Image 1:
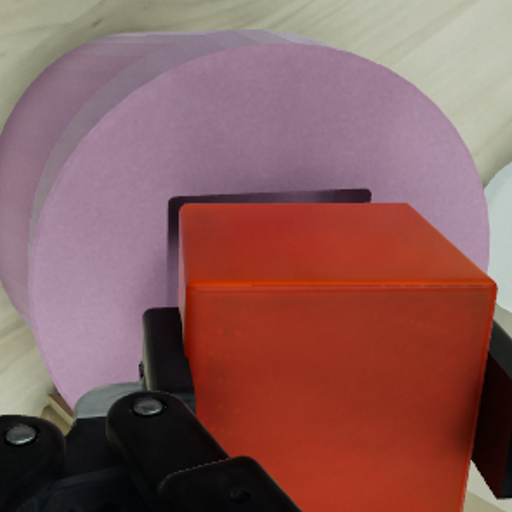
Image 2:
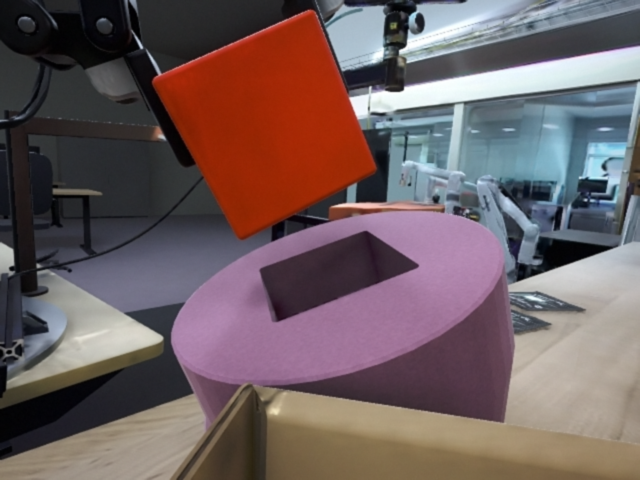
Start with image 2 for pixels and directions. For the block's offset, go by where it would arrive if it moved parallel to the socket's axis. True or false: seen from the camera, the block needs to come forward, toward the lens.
True
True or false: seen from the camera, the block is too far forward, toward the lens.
False
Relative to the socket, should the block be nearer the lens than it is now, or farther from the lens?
Nearer
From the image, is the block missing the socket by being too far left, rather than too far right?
Yes
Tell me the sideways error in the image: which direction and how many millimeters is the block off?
Left, 3.5 mm
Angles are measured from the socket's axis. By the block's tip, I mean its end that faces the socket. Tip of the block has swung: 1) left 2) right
2
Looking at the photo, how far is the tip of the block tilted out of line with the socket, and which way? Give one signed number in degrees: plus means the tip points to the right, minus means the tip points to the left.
9°
